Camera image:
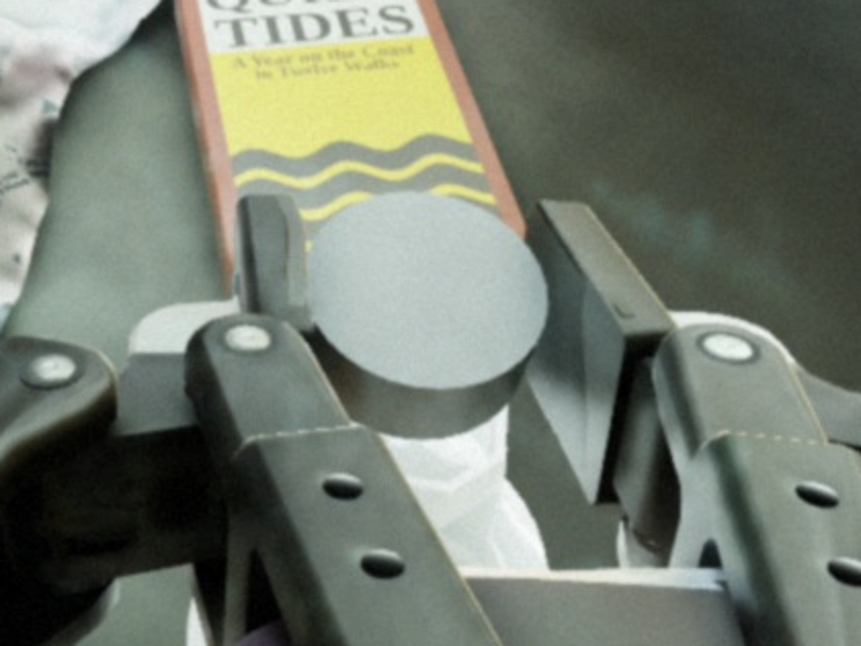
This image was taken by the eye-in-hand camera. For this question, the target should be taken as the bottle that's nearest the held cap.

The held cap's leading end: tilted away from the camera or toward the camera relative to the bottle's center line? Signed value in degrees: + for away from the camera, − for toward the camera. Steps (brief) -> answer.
Leading end at (409,339)
10 mm back along its center line: (422,294)
If it were straight, that would be at (420,287)
The difference has a component of 6.0 px toward the camera
At about 5.93 px/mm, that's 6.0 / 5.93 = 1.0 mm
Its tail end leans asin(1.0 / 10) = 6° that way, so its leading end points away from the camera
=> +6

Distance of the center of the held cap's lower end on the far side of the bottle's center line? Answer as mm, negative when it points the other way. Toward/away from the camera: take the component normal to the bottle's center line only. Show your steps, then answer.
Leading end at (409,339), bottle at (419,415)
Gap along the axis ≈ 11.9 mm
Pushed straight on, it lands at (397,395)
Its miss has a component of 13.6 px away from the camera
Scale that way ≈ 5.84 px/mm
Offset = 13.6 / 5.84 = 2.3 mm
=> +2.3

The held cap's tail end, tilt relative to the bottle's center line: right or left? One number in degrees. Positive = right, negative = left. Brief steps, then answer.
Leading end at (409,339)
10 mm back along its center line: (422,294)
If it were straight, that would be at (420,287)
The difference has a component of 3.0 px right
At about 8.28 px/mm, that's 3.0 / 8.28 = 0.4 mm
Its tail end leans asin(0.4 / 10) = 2° that way, so its leading end points left
=> +2
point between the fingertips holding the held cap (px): (406,265)
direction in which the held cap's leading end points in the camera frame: [-0.01, 0.59, 0.81]
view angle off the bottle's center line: 38 degrees
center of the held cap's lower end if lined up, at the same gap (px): (433,359)
